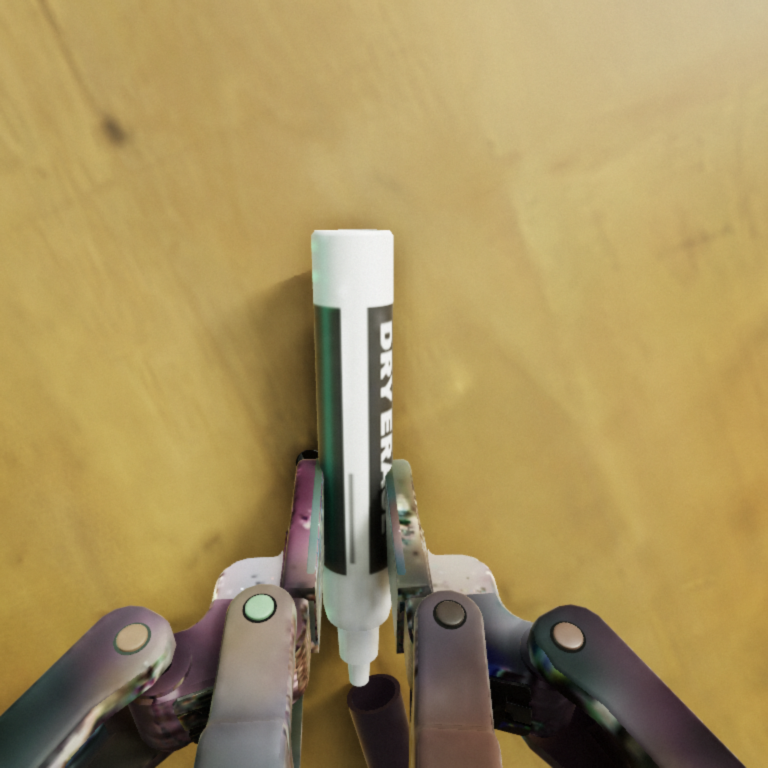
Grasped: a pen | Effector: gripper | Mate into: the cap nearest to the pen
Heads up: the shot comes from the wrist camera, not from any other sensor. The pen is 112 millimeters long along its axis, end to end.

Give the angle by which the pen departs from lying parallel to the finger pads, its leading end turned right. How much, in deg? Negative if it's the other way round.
0
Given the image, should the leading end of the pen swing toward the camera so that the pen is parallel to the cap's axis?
yes
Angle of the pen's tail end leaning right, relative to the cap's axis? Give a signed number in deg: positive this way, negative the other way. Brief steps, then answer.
Leading end at (359,679)
50 mm back along its center line: (356,502)
If it were straight, that would be at (309,502)
The difference has a component of 44.6 px right
At about 4.23 px/mm, that's 44.6 / 4.23 = 10.5 mm
Its tail end leans asin(10.5 / 50) = 12° that way, so its leading end points left
So: 12
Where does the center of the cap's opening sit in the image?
(373,693)
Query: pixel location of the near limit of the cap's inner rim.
(377,708)
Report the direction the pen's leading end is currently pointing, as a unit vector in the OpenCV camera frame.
[0.00, 0.96, 0.26]
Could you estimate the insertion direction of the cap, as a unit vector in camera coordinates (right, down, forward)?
[0.23, 0.95, 0.21]
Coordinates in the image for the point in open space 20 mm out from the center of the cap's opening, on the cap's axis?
(355,626)
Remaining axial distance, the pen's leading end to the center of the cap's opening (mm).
5.8 mm
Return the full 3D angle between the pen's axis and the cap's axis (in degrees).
13°
